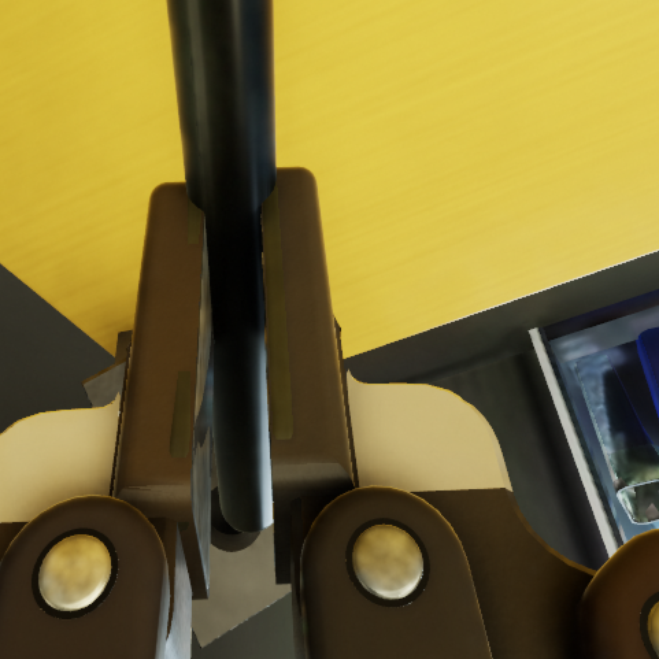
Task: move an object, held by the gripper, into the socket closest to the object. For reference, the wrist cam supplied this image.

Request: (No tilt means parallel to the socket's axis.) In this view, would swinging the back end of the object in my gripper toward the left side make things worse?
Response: Yes

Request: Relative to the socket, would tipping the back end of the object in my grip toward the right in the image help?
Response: Yes

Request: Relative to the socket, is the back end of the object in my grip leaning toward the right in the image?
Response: No

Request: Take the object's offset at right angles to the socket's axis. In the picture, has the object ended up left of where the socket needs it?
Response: No

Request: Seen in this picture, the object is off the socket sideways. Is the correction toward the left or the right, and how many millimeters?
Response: Toward the left, 3 mm

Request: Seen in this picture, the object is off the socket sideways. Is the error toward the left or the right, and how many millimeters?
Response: Toward the right, 3 mm

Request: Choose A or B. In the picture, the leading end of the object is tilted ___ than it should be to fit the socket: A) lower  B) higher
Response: A

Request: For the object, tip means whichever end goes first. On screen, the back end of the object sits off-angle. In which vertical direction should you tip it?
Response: Down

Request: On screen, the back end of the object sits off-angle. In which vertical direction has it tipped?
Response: Up

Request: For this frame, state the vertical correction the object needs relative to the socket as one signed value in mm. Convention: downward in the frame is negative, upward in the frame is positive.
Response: -2 mm

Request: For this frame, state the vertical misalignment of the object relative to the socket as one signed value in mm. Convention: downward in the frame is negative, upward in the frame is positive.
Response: +2 mm
